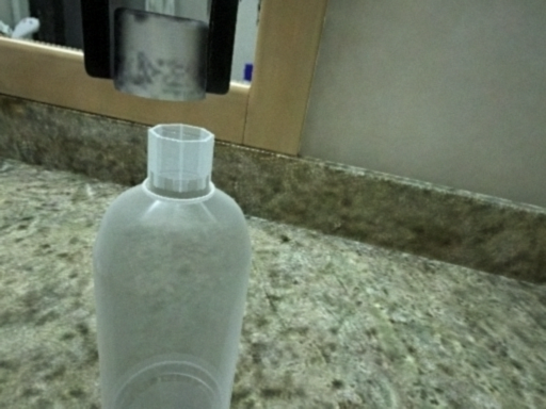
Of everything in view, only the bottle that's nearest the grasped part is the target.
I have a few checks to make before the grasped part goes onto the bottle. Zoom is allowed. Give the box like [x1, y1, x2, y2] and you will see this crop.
[20, 0, 260, 240]
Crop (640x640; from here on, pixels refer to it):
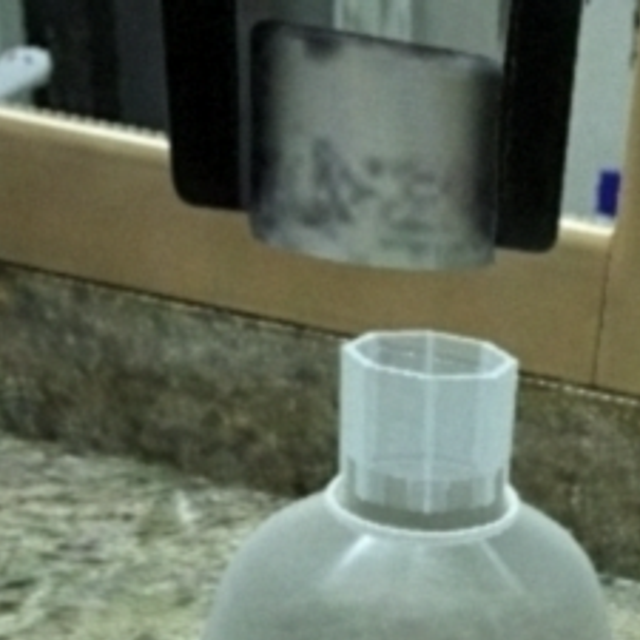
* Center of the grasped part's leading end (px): [377, 243]
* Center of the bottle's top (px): [432, 352]
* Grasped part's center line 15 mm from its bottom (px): [381, 108]
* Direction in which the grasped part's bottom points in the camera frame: [-0.16, 0.90, 0.41]
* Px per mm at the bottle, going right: 7.6
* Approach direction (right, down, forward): [-0.16, 0.89, 0.43]
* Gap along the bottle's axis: 15.0 mm
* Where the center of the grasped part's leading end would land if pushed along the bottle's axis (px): [373, 363]
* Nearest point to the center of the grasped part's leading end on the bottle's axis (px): [438, 239]

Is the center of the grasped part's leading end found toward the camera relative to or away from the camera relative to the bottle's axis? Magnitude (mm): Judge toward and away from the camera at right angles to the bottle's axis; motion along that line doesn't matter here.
7.2 mm toward

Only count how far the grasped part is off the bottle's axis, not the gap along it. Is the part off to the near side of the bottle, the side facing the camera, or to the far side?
near

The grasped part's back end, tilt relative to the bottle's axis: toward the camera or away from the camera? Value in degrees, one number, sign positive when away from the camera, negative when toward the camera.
+1

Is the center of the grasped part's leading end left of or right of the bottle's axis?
Left

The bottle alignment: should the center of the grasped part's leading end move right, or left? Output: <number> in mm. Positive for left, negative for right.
-7.3
